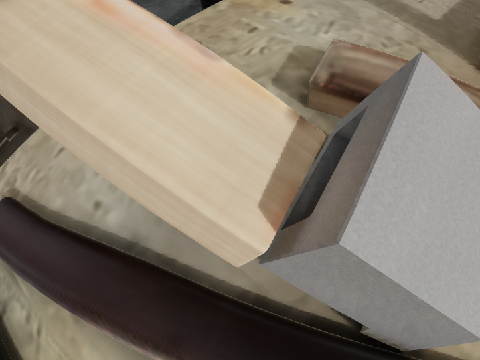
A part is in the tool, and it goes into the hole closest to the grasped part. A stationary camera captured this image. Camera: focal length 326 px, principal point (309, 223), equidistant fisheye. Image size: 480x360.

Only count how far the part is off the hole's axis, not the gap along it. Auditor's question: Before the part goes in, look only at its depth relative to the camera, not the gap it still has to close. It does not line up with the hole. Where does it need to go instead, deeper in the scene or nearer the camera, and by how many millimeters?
Deeper in the scene, 7.2 mm
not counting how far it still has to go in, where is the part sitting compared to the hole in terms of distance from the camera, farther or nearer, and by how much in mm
nearer, 7.2 mm
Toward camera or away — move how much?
7.2 mm away from the camera.
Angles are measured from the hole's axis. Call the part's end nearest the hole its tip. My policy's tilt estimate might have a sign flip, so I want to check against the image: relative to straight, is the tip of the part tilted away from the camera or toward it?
The tip is tilted away from the camera.
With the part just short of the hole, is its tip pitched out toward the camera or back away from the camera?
Back away from the camera
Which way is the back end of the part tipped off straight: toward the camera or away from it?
The back end is tipped toward the camera.
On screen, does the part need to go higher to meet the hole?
Yes
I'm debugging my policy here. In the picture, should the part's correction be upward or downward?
Upward
